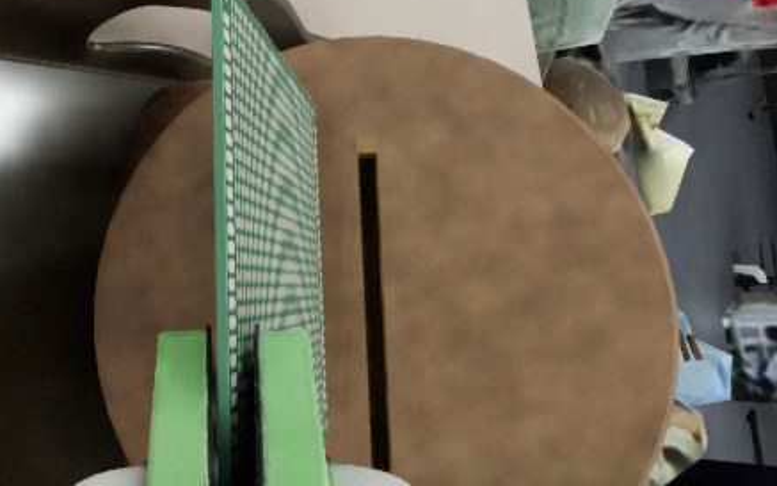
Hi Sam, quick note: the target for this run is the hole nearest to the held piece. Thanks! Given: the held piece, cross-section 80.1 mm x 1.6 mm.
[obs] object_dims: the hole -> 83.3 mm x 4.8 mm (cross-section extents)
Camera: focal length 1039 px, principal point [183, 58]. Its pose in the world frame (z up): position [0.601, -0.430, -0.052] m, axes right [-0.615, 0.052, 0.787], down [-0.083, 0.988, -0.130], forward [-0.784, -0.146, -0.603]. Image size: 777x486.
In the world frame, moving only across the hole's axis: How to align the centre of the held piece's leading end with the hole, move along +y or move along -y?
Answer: +y
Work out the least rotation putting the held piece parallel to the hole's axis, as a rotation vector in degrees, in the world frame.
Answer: [-1, -5, 2]
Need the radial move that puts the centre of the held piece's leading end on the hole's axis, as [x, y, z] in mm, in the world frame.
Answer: [-6.1, 13.9, 11.6]
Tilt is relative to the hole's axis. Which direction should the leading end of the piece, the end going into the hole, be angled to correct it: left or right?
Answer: left
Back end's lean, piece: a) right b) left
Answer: b
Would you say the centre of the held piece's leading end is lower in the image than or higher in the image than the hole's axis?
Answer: Higher
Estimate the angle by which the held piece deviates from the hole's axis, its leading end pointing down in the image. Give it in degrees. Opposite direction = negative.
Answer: 2
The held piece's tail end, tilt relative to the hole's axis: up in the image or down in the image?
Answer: Up
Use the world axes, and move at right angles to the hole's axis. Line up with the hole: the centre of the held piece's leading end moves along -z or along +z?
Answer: +z
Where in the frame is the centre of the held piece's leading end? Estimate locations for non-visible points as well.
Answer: [318, 264]
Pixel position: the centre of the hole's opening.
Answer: [375, 318]
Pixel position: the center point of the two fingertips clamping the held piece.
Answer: [237, 393]
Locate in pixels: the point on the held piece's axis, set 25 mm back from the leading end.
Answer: [305, 262]
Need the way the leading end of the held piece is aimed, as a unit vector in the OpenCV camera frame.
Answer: [0.23, 0.21, 0.95]
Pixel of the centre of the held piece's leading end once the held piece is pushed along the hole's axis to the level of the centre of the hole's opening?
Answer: [318, 264]
